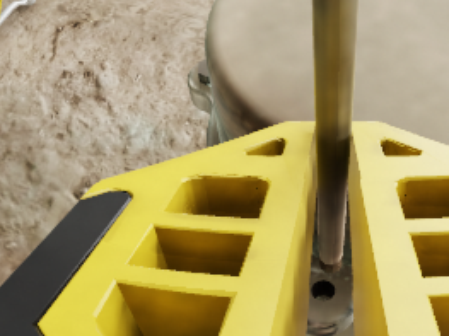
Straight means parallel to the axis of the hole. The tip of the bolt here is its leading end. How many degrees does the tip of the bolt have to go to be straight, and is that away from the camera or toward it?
8°, toward the camera

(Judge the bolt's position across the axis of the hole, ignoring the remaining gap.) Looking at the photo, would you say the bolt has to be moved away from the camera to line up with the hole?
No

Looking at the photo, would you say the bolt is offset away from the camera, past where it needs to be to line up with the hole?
Yes

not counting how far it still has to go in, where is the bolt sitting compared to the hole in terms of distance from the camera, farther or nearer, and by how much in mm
farther, 3.6 mm

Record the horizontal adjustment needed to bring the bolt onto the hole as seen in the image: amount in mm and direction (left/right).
1.8 mm left
